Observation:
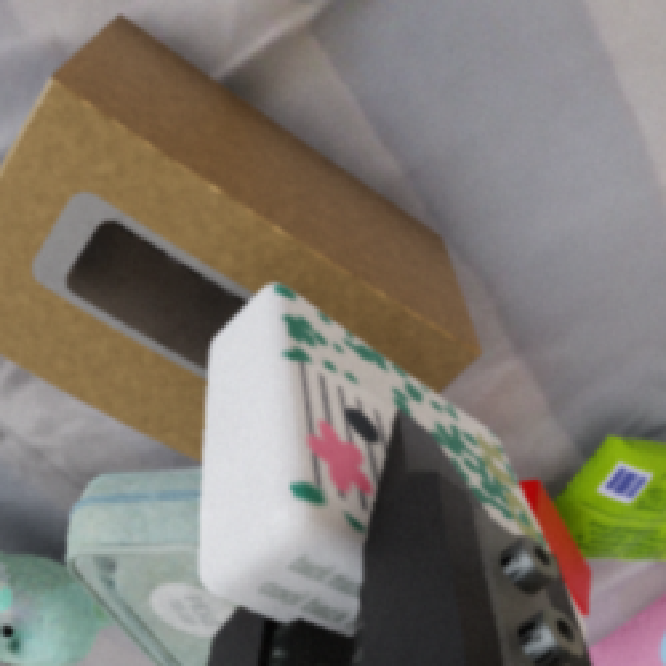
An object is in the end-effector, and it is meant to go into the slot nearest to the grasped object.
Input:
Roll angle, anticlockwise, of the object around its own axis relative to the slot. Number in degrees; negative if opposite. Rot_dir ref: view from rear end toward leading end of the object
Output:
-6
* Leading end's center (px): (363, 393)
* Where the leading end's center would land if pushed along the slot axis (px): (354, 321)
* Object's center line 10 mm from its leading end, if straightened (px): (368, 434)
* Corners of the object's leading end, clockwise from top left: (273, 273), (496, 432), (434, 483), (207, 341)
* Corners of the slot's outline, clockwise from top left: (105, 214), (354, 362), (297, 417), (60, 285)
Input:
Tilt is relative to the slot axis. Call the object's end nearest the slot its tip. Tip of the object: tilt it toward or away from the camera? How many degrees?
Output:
Toward, 5°
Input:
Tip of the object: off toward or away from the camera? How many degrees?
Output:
Away, 5°
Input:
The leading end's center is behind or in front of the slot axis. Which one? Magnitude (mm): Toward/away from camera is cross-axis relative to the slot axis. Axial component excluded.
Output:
3.0 mm in front
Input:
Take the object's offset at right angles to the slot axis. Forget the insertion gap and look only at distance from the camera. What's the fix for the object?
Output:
Move it away from the camera.
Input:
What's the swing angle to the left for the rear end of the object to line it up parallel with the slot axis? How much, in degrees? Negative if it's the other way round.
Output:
3
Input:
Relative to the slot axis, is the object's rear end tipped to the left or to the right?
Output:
Right
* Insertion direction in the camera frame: [-0.09, -0.43, 0.90]
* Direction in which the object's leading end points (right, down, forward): [-0.16, -0.35, 0.92]
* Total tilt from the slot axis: 6°
